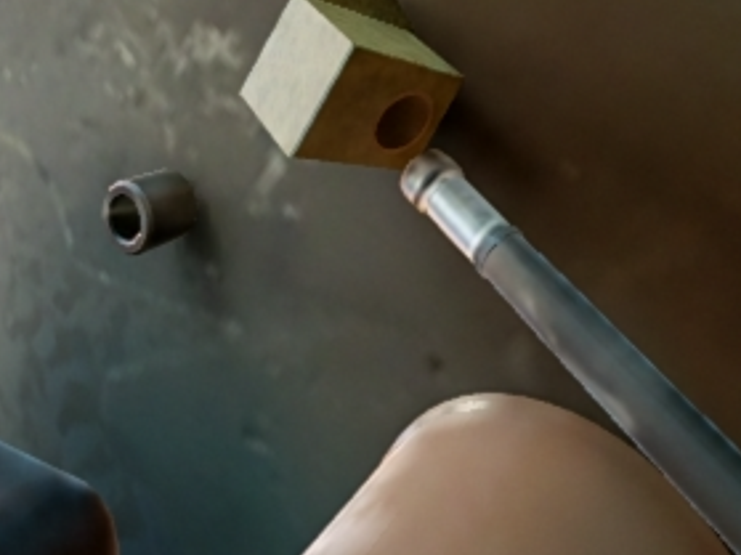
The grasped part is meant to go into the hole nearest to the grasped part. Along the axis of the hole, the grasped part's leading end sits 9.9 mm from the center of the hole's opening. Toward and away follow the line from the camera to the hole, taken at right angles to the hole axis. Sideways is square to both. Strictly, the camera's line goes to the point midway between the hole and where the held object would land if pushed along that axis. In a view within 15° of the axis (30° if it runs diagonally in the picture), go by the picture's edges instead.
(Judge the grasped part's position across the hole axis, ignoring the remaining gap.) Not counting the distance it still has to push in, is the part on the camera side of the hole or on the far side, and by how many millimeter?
On the far side, 6 mm.
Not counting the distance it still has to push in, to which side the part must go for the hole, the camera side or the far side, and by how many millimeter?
To the camera side, 6 mm.
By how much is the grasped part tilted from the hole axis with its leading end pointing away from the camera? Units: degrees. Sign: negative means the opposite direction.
-0.6
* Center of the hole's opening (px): [403, 122]
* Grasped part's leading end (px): [420, 169]
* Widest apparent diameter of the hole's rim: 65 px
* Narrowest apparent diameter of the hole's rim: 41 px
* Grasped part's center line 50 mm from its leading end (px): [563, 318]
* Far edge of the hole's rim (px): [416, 136]
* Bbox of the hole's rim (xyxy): [375, 95, 429, 149]
